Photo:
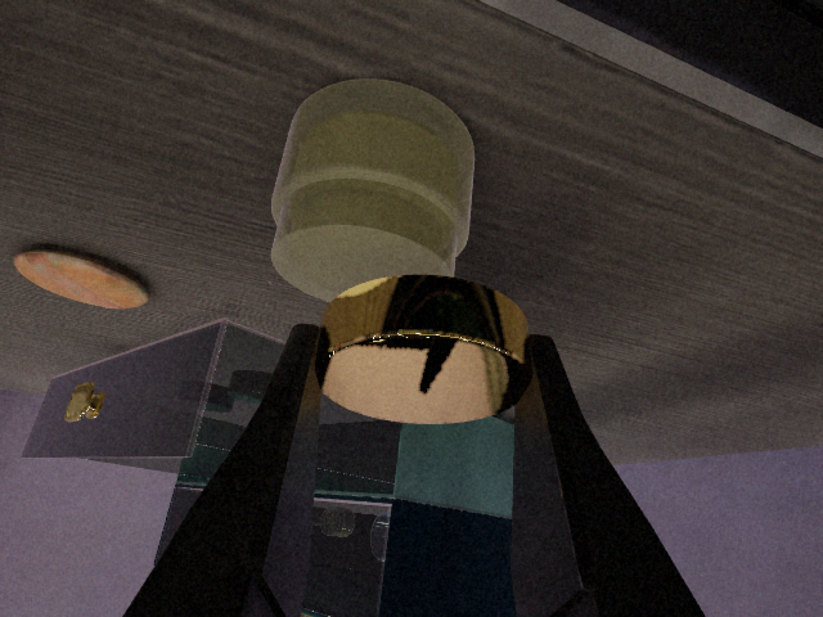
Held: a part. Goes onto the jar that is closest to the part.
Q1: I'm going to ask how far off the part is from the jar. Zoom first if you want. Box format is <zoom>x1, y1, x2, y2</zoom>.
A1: <zoom>140, 167, 590, 617</zoom>
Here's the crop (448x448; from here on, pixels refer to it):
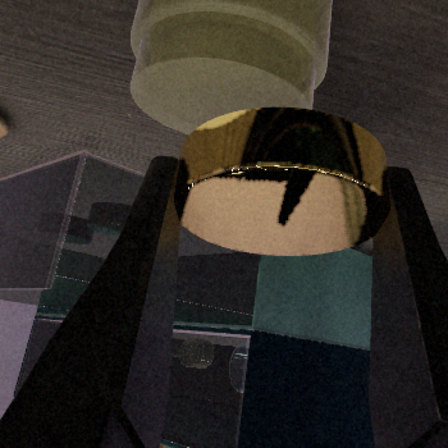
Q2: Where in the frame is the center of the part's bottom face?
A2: [282, 166]
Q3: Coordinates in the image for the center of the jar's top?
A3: [221, 108]
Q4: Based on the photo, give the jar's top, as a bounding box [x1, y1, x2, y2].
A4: [129, 59, 311, 143]
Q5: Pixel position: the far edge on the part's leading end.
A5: [272, 208]
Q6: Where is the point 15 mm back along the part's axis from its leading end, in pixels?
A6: [280, 217]
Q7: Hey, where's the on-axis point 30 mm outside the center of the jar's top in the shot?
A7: [203, 218]
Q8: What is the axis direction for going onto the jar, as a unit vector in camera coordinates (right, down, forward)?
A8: [0.11, -0.91, 0.39]
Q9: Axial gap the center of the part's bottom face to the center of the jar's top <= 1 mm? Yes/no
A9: No
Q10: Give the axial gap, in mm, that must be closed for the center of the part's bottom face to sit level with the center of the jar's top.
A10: 11.2 mm
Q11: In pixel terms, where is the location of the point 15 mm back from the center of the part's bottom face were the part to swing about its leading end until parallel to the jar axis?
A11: [276, 220]
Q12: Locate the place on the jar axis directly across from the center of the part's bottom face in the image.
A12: [215, 146]
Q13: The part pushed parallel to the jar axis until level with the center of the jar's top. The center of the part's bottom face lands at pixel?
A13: [286, 128]
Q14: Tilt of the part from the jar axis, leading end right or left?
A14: Left
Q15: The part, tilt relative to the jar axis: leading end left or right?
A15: Left
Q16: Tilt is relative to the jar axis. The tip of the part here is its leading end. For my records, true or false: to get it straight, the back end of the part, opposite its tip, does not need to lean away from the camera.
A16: False
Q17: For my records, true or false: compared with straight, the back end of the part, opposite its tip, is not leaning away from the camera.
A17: True
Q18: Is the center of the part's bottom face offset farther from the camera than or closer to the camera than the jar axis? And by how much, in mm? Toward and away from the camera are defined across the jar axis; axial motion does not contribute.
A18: Farther, 7.6 mm
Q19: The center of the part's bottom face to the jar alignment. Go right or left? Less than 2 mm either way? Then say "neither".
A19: Left
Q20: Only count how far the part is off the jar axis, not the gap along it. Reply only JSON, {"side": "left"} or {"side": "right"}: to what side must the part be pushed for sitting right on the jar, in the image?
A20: {"side": "left"}
